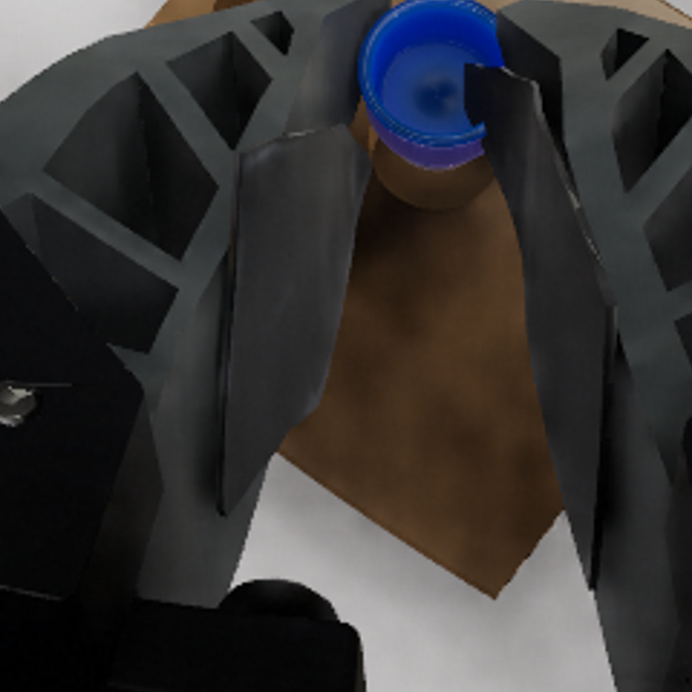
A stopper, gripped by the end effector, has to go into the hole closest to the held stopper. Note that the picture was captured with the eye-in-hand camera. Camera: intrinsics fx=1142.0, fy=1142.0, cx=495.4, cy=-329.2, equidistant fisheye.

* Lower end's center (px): (436, 125)
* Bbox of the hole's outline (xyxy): [368, 80, 504, 209]
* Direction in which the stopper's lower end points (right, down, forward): [-0.07, 0.64, 0.76]

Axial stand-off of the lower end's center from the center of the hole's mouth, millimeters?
Unclear from nearly end-on: roughly 5 to 21 mm. A look from the side would settle it.
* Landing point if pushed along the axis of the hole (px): (435, 151)
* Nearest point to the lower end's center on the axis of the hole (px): (437, 117)

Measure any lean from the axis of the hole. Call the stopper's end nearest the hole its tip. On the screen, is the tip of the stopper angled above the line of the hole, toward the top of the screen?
No

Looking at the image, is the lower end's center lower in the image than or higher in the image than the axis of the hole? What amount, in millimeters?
Lower, 1.0 mm
